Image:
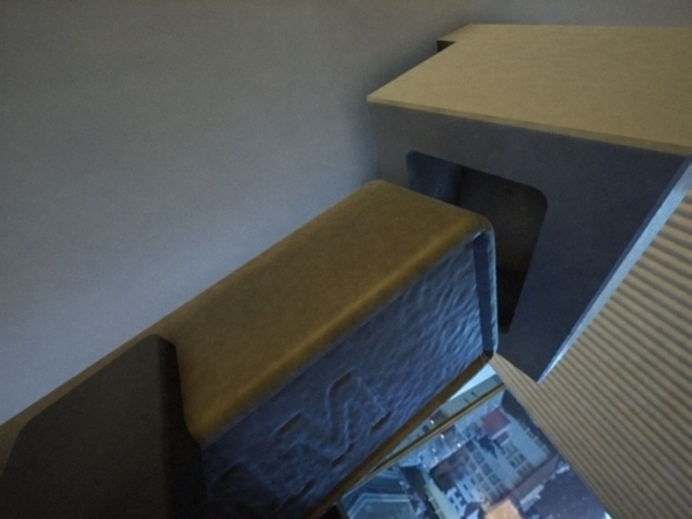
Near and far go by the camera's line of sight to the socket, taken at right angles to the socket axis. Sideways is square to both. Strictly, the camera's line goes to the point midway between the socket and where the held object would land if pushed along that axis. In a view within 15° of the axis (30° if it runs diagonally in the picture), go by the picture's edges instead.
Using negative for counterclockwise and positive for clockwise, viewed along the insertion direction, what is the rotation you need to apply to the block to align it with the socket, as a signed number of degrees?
+8°
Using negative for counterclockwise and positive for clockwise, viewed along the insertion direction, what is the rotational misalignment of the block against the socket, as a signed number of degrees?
-8°
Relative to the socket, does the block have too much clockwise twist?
No.
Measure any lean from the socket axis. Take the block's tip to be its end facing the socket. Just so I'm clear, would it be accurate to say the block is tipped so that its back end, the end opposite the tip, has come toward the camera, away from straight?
No
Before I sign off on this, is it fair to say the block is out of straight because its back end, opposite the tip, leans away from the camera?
Yes
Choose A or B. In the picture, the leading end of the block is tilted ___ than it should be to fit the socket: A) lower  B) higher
A
